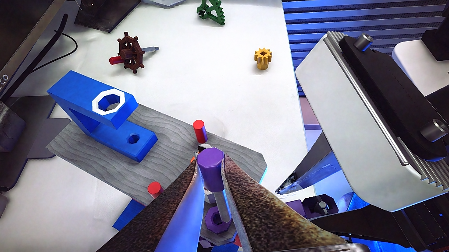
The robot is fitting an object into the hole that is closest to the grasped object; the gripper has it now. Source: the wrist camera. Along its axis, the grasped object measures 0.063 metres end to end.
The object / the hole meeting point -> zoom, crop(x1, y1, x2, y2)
crop(200, 152, 300, 252)
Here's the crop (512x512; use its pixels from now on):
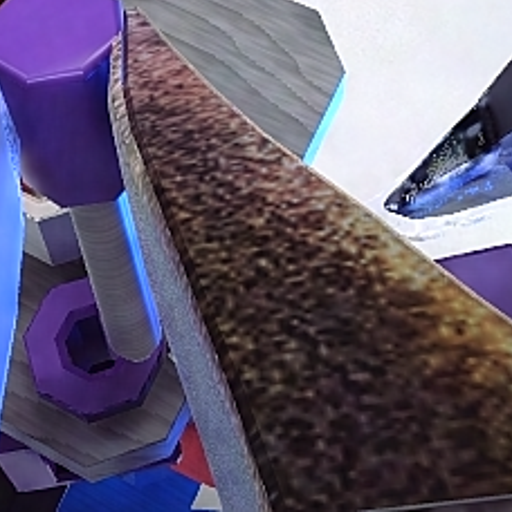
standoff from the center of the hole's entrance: 6.9 mm
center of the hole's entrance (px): [93, 341]
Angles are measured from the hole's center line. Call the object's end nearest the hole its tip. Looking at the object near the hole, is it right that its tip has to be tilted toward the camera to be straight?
No
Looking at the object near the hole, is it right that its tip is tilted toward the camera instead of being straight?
Yes
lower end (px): [138, 347]
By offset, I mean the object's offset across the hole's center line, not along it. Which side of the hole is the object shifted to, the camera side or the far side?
The camera side, 4.7 mm.
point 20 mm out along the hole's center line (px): [77, 294]
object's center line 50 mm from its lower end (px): [73, 107]
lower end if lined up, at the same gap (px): [88, 326]
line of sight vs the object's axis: 30°
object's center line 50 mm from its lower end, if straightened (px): [103, 204]
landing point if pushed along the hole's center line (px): [142, 362]
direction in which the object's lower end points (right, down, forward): [0.14, 0.74, 0.66]
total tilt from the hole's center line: 14°
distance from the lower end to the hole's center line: 7.2 mm
